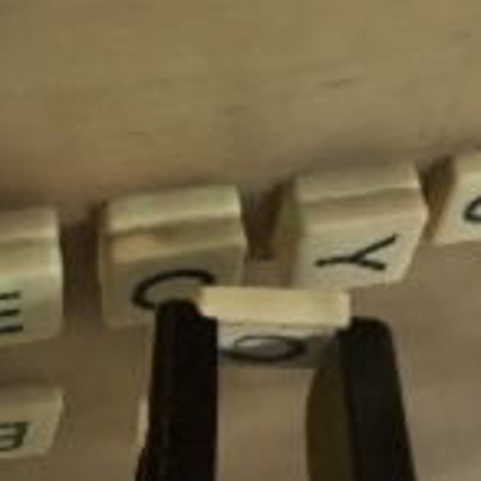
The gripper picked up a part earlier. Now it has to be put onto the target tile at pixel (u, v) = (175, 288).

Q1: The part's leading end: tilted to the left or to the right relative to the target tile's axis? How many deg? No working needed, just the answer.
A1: Right, 13.1°

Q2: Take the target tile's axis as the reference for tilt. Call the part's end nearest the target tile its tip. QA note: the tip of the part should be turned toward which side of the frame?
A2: Left

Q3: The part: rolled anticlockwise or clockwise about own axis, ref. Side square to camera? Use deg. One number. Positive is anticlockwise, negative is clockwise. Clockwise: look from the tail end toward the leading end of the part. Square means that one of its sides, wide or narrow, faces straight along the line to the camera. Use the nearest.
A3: -6.4

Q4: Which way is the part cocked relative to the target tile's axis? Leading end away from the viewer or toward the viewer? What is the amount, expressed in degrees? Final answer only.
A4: Toward, 6.5°

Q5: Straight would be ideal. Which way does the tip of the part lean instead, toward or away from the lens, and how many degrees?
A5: Toward the lens, 6.5°

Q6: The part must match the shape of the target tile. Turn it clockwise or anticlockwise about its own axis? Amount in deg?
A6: Clockwise, 1.6°

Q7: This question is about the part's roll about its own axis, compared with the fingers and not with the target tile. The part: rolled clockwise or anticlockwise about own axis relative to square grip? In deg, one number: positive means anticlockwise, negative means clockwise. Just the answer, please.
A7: 3.2

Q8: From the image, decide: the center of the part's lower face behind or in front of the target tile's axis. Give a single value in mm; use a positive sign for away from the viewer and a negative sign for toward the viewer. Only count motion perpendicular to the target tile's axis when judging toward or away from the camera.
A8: -6.8

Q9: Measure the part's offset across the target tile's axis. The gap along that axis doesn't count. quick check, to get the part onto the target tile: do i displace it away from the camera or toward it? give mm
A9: away from the camera, 6.8 mm

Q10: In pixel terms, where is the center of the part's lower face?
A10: (264, 312)

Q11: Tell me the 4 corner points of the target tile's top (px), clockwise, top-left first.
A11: (107, 263), (250, 242), (236, 311), (104, 331)

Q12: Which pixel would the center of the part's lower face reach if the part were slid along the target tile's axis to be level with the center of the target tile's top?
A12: (247, 246)

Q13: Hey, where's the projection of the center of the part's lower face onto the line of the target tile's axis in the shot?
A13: (188, 354)
